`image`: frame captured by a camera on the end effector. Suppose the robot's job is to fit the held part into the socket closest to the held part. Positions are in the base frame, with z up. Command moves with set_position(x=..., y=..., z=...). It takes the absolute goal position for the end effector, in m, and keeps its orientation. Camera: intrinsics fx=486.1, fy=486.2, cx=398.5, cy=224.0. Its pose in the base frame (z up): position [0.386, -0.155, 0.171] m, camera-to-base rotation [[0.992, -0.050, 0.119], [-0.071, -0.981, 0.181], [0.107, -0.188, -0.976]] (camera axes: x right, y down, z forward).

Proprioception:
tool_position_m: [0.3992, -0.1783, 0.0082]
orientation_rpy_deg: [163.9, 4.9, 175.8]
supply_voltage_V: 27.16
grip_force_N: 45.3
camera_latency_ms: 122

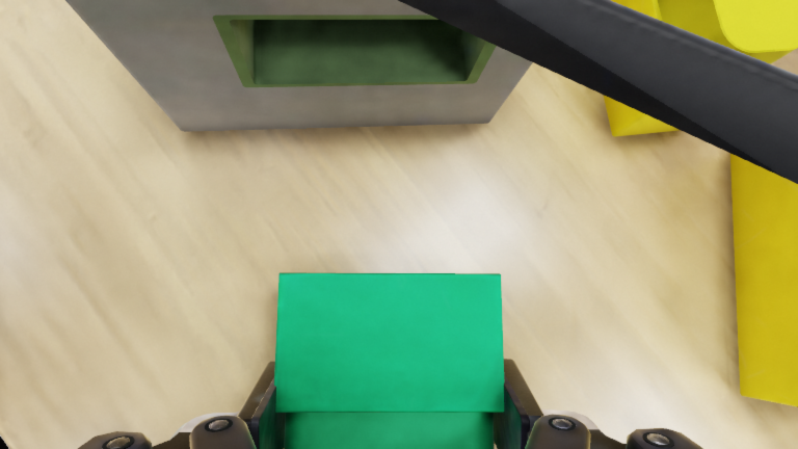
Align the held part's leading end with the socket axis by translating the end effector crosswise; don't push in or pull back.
set_position(x=0.3933, y=-0.1783, z=0.0406)
